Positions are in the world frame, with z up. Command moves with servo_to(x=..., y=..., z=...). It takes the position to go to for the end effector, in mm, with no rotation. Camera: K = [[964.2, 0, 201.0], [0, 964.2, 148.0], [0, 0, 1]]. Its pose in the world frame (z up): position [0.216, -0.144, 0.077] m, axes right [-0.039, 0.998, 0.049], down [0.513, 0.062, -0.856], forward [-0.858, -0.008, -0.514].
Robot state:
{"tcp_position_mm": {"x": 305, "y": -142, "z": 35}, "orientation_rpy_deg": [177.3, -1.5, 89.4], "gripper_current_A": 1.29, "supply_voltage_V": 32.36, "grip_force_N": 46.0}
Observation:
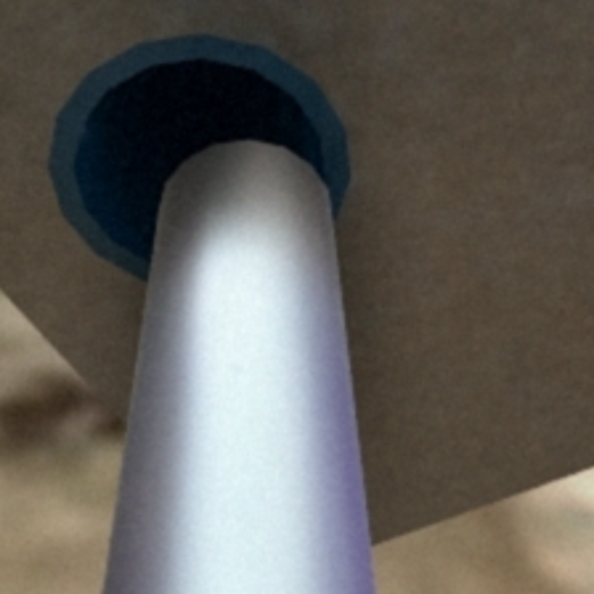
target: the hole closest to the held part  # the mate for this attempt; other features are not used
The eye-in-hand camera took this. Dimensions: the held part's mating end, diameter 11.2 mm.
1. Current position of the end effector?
{"x": 305, "y": -142, "z": 35}
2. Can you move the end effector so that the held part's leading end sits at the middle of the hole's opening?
servo_to(x=304, y=-145, z=37)
